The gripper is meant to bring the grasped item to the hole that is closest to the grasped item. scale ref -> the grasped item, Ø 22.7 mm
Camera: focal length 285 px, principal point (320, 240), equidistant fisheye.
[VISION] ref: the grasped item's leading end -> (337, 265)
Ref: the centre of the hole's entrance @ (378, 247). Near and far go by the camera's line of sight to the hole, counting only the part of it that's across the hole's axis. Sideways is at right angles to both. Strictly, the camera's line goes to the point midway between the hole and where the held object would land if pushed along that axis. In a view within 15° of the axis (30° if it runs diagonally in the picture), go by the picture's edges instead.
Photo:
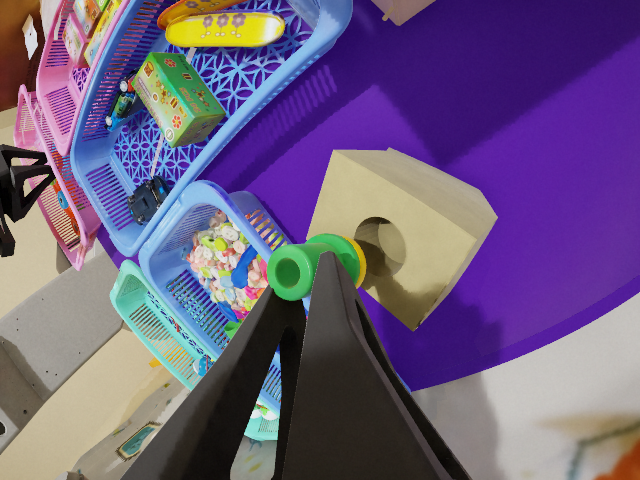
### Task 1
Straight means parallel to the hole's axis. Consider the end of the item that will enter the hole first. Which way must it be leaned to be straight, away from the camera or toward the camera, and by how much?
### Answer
Toward the camera, 21°
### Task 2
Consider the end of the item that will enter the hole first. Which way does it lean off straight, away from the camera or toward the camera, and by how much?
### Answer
Away from the camera, 21°
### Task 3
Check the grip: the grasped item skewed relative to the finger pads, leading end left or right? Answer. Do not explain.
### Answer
Right
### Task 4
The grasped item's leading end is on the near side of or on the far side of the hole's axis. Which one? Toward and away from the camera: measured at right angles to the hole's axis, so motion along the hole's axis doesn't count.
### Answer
Far side
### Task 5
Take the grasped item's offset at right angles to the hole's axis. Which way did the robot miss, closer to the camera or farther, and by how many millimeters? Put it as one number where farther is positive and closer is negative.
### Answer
+6.7 mm
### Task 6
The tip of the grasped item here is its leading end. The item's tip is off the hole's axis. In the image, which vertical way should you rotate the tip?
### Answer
Up
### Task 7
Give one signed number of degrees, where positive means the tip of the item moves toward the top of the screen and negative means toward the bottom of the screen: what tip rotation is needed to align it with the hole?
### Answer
6
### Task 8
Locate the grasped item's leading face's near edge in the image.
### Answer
(364, 254)
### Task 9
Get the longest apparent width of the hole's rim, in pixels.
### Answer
62 px
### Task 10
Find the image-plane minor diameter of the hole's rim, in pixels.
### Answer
50 px
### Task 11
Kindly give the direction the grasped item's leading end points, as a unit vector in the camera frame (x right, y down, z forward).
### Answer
[0.49, 0.01, 0.87]
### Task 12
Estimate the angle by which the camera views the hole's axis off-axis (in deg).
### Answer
37 deg
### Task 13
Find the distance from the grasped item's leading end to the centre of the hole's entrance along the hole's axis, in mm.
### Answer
17.9 mm
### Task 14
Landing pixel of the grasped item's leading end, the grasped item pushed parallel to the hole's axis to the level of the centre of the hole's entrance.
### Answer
(366, 252)
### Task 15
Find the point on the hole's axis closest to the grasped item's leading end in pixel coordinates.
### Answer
(350, 260)
